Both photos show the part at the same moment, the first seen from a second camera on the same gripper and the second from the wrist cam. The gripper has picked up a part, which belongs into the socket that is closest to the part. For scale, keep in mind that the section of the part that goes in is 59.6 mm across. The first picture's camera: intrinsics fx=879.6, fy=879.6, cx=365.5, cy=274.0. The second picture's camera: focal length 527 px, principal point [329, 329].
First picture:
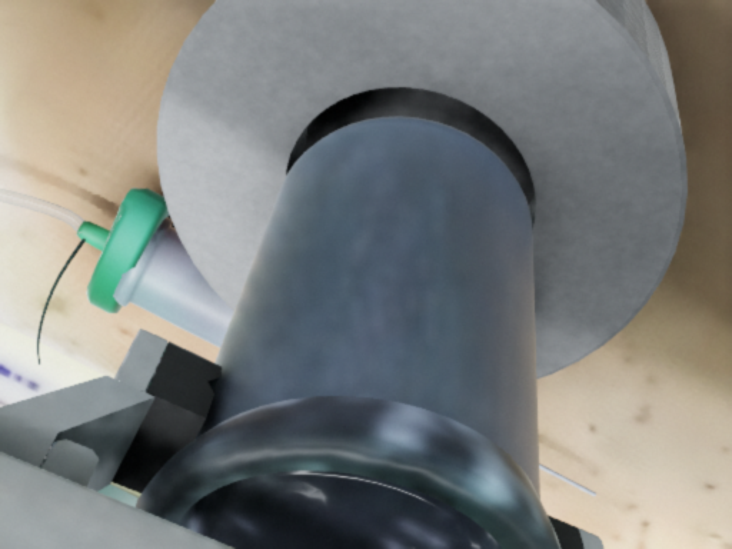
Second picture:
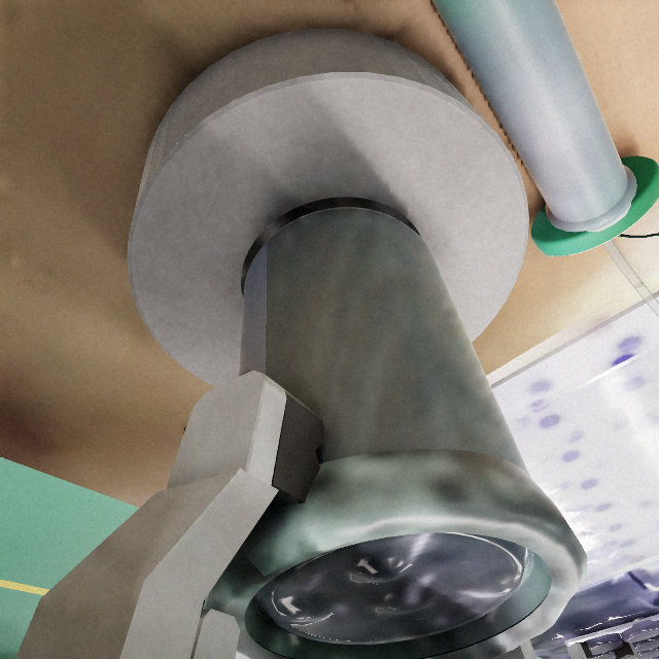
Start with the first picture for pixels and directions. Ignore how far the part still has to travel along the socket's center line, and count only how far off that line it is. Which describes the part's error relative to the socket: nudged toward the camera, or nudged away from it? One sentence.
It's nudged away from the camera.
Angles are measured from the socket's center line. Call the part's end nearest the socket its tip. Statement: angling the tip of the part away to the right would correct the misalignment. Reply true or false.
true
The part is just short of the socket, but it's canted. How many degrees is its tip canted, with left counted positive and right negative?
+4°
